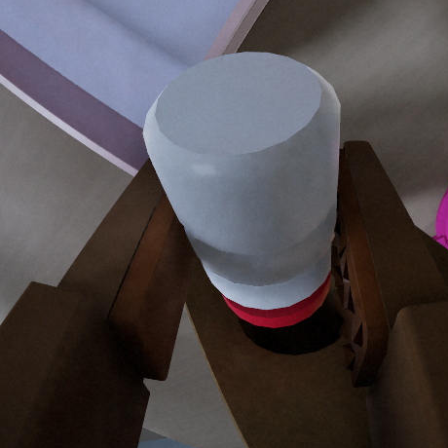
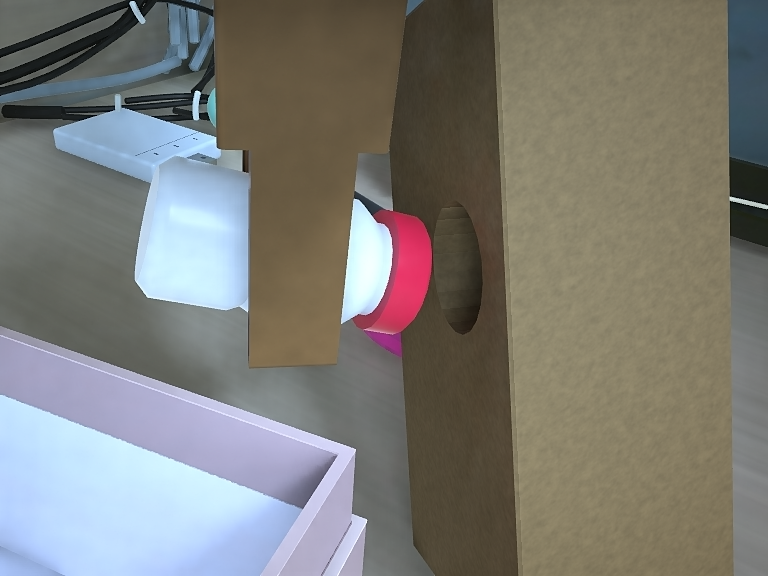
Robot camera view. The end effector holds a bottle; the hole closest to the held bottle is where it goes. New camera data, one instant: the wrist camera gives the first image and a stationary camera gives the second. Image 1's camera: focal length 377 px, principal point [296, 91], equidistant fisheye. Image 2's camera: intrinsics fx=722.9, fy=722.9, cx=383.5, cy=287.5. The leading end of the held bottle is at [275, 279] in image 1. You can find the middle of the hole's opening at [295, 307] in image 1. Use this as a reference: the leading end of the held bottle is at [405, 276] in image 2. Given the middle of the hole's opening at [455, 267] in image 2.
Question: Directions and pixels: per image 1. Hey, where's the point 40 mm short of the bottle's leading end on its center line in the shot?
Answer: [242, 123]

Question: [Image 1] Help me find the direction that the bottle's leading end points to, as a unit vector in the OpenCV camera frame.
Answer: [0.05, 0.80, 0.59]

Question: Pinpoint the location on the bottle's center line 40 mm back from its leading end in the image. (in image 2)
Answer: [173, 229]

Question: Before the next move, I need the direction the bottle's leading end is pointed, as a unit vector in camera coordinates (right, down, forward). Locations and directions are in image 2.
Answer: [0.90, 0.17, 0.40]

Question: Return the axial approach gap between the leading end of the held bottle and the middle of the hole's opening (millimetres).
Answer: 11 mm

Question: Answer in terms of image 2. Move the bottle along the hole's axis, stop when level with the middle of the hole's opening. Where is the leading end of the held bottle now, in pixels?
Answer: [462, 271]

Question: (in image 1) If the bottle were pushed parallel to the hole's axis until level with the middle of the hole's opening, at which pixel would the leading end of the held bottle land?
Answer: [281, 311]

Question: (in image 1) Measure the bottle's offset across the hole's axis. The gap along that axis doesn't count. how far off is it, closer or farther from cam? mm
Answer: closer, 1 mm

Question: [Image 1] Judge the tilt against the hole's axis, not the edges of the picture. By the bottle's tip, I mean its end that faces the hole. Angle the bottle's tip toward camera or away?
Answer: toward

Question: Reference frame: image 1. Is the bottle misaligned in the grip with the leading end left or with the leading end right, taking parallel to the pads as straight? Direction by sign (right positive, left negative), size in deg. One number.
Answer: 4

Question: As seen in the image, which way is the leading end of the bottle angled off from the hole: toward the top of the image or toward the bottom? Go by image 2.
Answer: bottom

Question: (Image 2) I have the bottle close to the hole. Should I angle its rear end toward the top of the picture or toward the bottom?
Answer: Bottom
